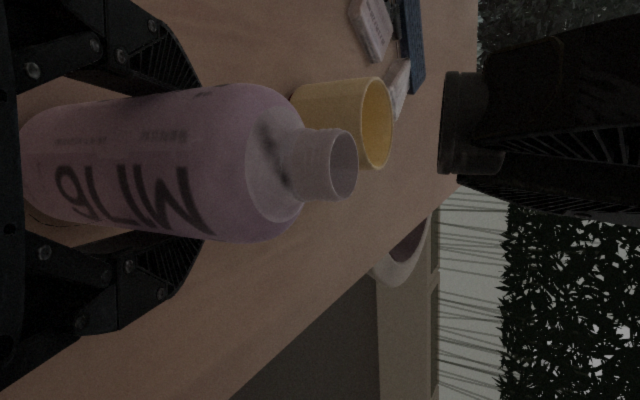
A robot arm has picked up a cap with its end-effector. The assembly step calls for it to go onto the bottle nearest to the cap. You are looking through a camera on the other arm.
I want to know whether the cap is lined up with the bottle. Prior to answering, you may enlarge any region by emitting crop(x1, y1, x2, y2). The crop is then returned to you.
crop(280, 0, 510, 230)
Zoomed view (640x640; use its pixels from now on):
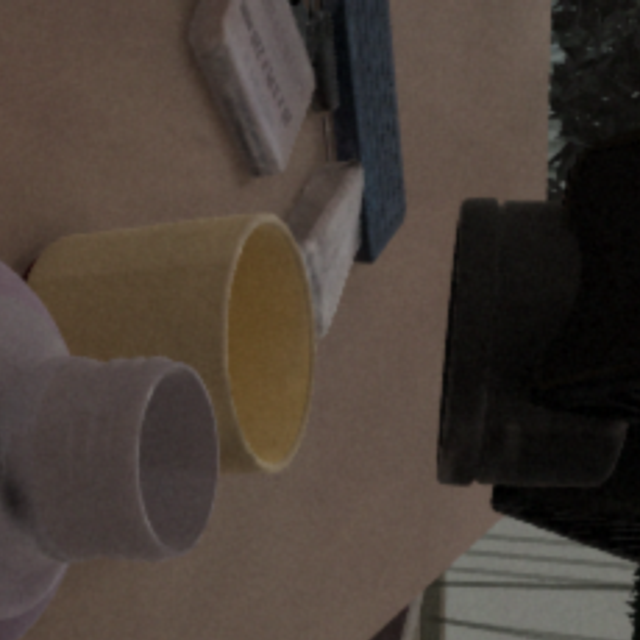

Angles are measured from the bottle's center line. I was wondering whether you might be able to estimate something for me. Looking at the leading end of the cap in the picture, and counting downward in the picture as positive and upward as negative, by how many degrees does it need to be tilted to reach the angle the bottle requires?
+3°

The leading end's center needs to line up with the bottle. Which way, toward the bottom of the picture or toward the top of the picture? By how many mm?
13 mm down

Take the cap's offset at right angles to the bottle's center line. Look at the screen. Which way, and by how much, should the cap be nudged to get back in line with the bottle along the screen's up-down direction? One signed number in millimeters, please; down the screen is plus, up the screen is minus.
+13 mm

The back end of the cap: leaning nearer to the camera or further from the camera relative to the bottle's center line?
Further

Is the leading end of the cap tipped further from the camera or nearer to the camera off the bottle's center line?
Nearer

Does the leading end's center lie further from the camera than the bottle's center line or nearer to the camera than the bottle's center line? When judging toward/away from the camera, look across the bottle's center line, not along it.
Further

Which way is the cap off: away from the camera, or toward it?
away
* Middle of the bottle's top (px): (180, 460)
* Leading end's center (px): (448, 345)
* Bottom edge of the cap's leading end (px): (436, 484)
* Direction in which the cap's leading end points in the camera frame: [-0.96, -0.08, 0.26]
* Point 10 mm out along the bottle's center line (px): (256, 461)
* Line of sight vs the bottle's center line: 64 degrees

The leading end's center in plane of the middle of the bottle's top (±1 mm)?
No
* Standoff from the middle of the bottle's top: 31 mm
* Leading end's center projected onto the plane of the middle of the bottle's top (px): (193, 355)
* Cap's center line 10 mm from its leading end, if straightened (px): (545, 341)
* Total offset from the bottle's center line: 13 mm
